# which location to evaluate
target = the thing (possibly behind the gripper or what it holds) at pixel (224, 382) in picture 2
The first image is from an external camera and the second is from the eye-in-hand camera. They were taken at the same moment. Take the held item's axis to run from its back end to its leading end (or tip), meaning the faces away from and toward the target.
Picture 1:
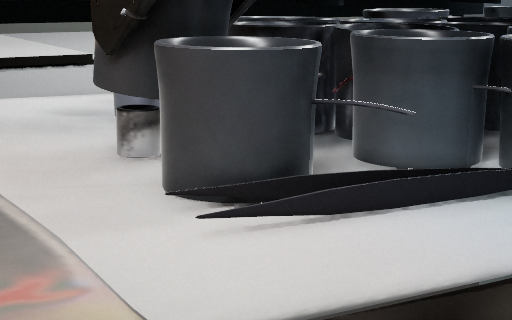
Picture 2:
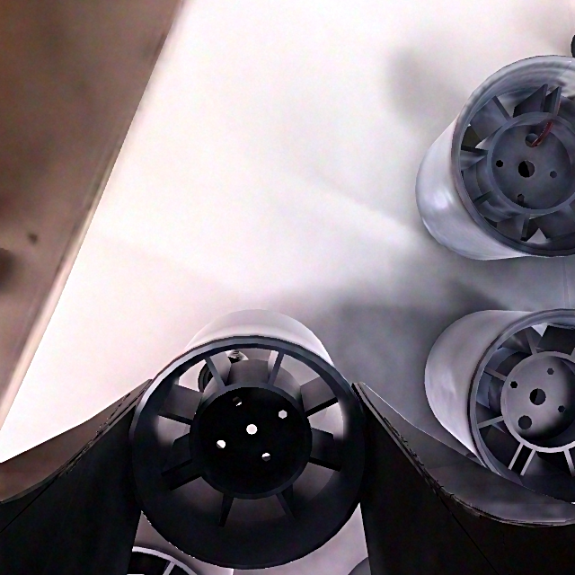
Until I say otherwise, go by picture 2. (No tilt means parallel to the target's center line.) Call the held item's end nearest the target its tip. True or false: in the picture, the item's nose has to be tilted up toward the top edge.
False
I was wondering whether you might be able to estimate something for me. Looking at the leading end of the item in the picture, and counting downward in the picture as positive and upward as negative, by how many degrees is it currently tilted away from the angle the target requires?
-7°
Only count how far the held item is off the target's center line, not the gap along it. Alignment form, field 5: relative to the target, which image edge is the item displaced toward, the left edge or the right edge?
Right edge
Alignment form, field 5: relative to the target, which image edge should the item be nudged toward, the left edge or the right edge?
Left edge
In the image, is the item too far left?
No
